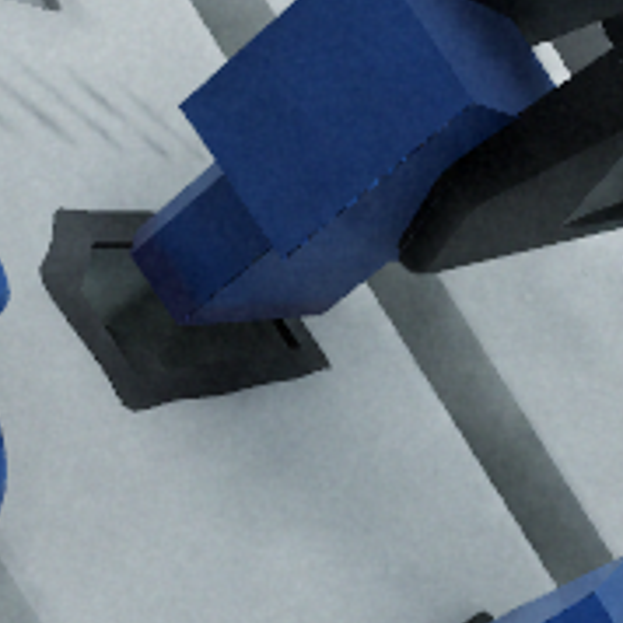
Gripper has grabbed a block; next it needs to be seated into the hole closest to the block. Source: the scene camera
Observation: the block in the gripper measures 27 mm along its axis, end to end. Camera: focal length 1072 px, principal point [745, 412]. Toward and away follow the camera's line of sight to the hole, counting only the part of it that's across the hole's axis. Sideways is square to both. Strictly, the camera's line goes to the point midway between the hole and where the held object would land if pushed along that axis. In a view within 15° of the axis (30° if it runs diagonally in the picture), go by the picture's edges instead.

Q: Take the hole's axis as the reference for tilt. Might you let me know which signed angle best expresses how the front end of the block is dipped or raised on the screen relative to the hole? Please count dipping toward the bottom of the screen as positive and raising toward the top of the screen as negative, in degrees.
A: +3°
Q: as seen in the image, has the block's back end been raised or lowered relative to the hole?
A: it's been raised.
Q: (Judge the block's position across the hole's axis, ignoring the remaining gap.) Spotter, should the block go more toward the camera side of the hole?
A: Yes
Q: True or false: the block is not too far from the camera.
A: False
